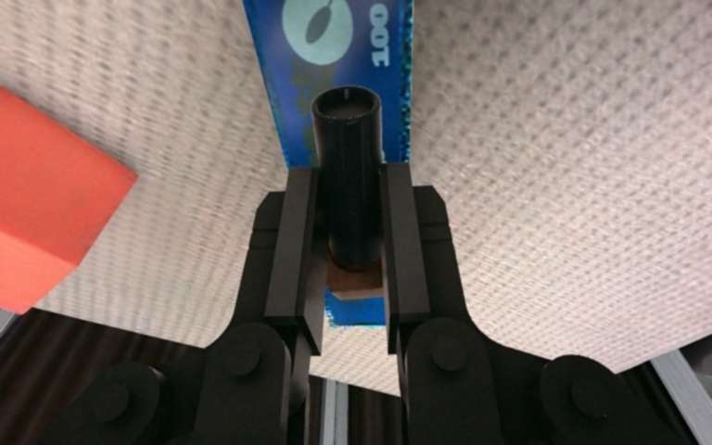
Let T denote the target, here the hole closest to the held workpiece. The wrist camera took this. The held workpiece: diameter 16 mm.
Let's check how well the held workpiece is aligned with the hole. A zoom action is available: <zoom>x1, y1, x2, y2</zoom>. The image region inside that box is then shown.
<zoom>220, 70, 510, 360</zoom>
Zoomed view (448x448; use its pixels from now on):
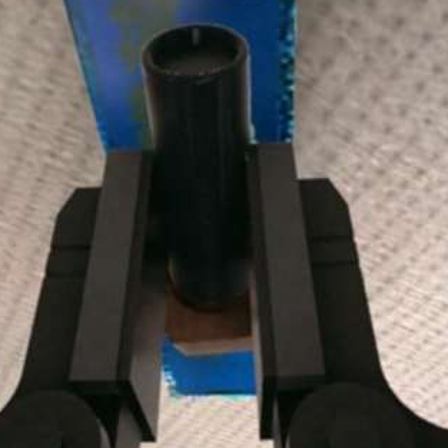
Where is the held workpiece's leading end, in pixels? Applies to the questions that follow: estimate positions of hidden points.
[213, 267]
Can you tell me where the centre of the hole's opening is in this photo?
[212, 263]
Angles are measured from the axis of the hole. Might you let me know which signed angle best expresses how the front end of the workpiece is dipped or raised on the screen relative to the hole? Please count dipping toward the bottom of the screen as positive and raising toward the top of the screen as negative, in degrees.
+27°
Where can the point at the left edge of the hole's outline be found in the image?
[161, 263]
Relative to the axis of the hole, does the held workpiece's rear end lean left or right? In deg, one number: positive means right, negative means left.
-1
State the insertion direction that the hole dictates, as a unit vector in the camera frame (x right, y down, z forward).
[0.04, 0.27, 0.96]
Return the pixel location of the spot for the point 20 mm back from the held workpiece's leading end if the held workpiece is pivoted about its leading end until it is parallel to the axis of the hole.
[208, 238]
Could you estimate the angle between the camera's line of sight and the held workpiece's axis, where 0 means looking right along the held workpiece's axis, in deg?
39
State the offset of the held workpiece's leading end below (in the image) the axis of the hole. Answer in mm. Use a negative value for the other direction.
2.0
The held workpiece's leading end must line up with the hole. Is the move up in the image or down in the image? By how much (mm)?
2.0 mm up
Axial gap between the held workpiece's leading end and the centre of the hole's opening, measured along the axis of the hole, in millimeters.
Can't tell exactly when looking along the axis: probably 0 to 12 mm. A look from the side would help.
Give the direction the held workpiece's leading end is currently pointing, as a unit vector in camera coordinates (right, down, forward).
[0.06, 0.67, 0.74]
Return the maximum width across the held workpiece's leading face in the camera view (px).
87
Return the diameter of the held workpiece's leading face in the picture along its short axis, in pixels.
67
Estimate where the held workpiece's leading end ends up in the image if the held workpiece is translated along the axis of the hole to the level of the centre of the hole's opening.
[214, 273]
